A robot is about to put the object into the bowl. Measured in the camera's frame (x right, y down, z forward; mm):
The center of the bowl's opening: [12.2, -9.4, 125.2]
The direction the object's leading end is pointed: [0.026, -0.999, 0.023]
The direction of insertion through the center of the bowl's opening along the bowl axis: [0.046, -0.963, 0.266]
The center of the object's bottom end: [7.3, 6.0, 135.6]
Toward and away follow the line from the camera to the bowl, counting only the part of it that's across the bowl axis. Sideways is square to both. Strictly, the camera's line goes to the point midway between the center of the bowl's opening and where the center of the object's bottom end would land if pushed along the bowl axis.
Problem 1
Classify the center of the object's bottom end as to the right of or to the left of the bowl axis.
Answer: left
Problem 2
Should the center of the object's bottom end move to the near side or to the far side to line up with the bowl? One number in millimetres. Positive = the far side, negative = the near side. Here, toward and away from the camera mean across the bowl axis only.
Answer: -14
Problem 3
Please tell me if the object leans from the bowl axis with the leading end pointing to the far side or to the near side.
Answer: near side
